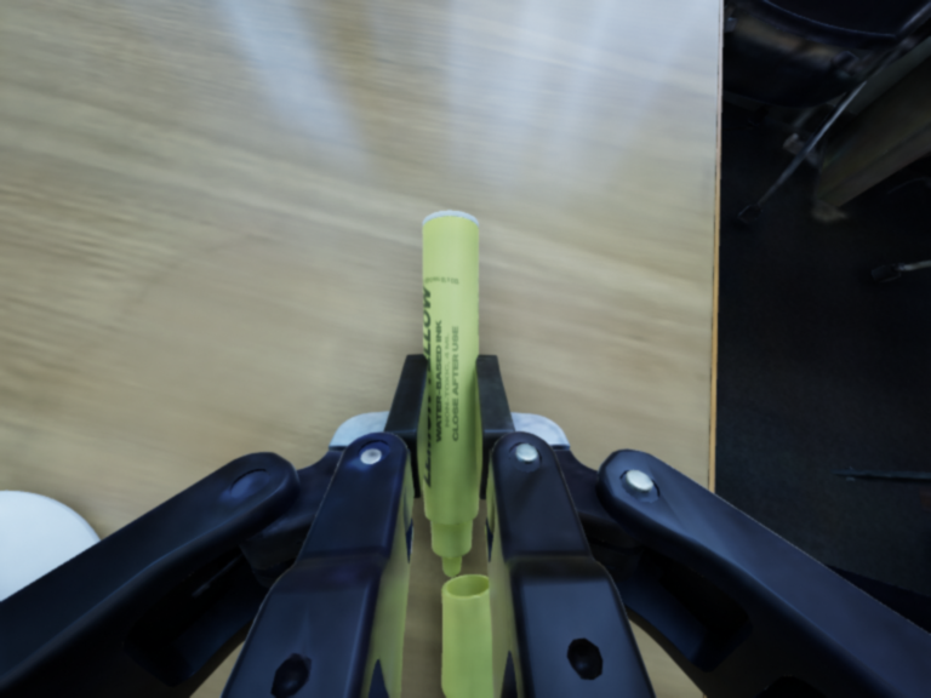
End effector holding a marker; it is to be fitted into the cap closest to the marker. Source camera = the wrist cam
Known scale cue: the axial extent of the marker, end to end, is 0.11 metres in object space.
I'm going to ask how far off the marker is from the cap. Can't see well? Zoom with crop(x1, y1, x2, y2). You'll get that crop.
crop(340, 470, 500, 630)
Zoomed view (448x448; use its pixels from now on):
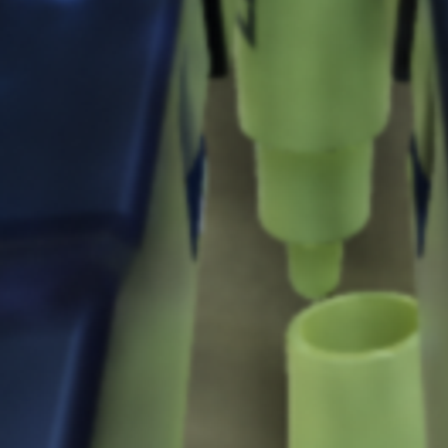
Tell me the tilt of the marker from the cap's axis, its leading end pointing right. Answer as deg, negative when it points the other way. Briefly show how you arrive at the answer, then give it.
Leading end at [314, 300]
20 mm back along its center line: [314, 109]
If it were straight, that would be at [302, 97]
The difference has a component of 11.6 px right
At about 8.95 px/mm, that's 11.6 / 8.95 = 1.3 mm
Its back end leans asin(1.3 / 20) = 4° that way, so its leading end points left
So: -4
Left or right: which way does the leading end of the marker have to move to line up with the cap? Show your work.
Leading end at [314, 300], cap at [360, 322]
Gap along the axis ≈ 2.5 mm
Pushed straight in, it lands at [316, 327]
Its miss has a component of 44.6 px left
Scale that way ≈ 9.35 px/mm
Offset = 44.6 / 9.35 = 4.8 mm
So: right
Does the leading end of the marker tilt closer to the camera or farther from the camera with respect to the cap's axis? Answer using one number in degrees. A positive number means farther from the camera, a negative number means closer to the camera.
13
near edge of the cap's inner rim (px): [364, 352]
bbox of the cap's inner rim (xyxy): [300, 296, 421, 352]
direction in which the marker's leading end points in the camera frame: [0.01, 1.00, -0.07]
